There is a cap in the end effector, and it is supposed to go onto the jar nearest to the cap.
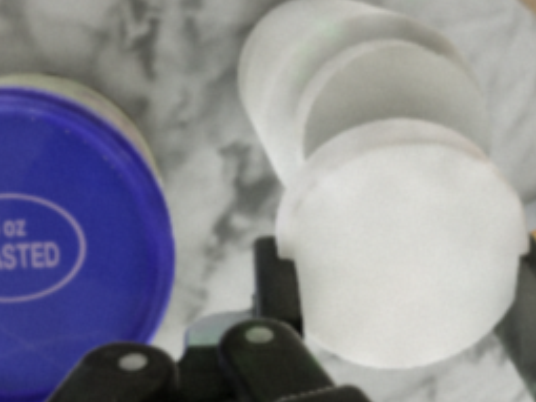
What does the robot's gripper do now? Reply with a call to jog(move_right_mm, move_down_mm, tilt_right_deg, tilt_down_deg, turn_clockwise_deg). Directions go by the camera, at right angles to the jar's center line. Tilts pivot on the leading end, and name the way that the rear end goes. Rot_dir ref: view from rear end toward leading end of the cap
jog(3.7, -14.9, 4, -4, 0)

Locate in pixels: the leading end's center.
[395, 232]

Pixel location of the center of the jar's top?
[400, 143]

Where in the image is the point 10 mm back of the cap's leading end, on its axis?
[404, 253]

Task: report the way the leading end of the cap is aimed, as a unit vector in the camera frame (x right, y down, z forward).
[-0.04, -0.48, 0.87]

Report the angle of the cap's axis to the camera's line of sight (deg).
25 degrees

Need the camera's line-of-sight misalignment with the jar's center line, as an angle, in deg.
20 degrees

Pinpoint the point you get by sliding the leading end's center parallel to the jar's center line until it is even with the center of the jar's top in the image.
[379, 212]

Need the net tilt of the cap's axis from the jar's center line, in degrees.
6 degrees
